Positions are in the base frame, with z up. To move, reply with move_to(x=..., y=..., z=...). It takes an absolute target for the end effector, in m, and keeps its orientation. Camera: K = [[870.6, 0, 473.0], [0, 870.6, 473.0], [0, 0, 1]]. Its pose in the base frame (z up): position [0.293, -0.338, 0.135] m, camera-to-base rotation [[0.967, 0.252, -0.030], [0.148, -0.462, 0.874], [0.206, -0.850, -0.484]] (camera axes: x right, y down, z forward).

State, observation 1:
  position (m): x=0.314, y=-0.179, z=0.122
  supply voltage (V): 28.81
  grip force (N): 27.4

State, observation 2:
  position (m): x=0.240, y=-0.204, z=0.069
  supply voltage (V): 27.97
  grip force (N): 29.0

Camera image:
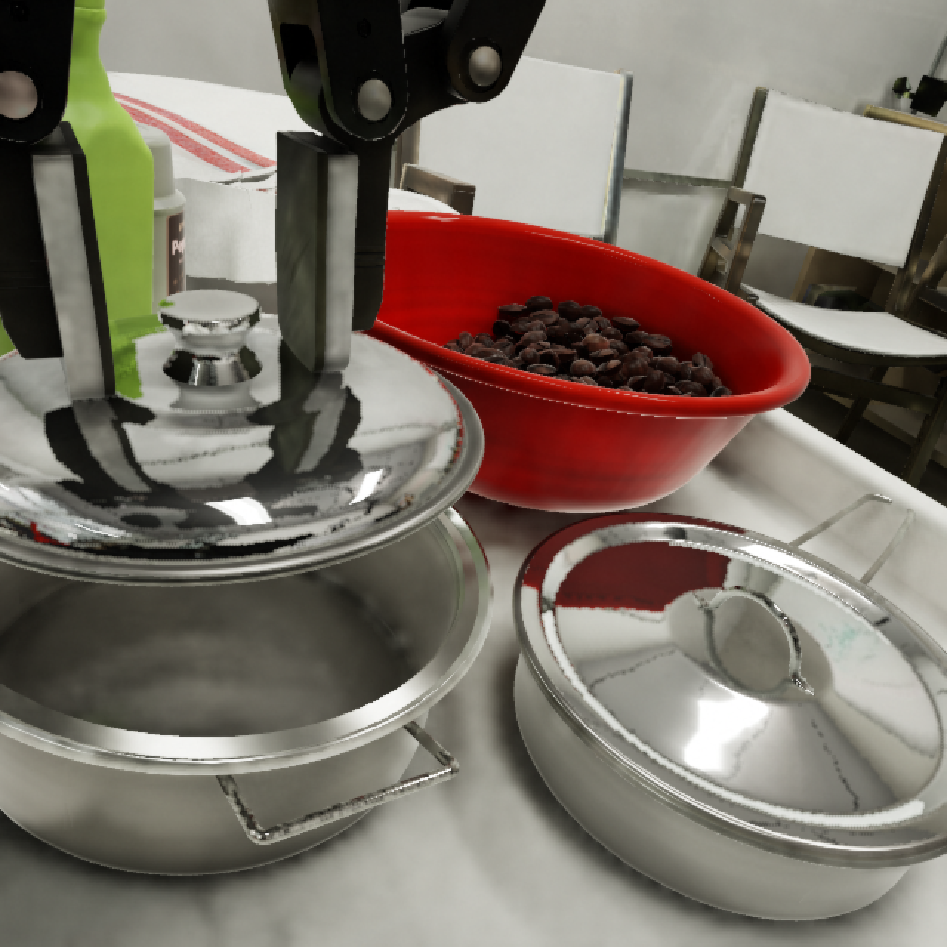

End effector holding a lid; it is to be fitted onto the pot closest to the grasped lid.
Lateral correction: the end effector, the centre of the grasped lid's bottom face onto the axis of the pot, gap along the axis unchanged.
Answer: move_to(x=0.245, y=-0.210, z=0.069)
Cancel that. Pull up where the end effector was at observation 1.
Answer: x=0.314, y=-0.179, z=0.122
